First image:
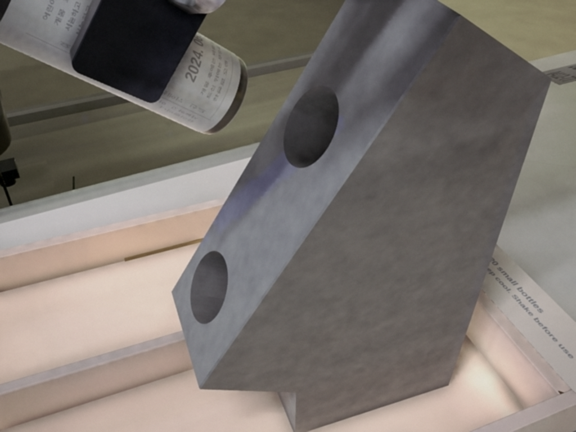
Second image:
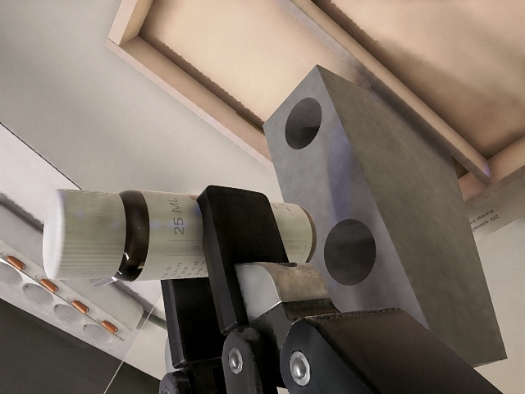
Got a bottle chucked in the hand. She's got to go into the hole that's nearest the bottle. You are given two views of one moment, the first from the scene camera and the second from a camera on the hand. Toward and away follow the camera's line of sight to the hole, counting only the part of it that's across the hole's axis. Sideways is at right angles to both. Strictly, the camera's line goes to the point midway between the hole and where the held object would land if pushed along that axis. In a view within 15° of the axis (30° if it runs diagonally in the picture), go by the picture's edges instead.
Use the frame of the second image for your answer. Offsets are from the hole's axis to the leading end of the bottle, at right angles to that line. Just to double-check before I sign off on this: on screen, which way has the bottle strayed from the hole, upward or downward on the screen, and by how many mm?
Upward, 2.6 mm

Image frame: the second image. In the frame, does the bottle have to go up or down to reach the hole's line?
It has to go down in the frame.

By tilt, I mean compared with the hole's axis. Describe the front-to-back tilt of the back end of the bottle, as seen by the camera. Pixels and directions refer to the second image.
Leaning toward the camera

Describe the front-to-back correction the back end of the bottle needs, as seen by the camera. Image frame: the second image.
Leaning away from the camera

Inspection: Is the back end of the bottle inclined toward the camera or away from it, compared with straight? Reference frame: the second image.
The back end is inclined 2° toward the camera.

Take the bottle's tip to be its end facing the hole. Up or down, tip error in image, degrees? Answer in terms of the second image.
Up 5°

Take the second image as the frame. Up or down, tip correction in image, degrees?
Down 5°

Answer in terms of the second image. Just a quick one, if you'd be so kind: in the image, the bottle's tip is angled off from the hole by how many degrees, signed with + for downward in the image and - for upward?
-5°
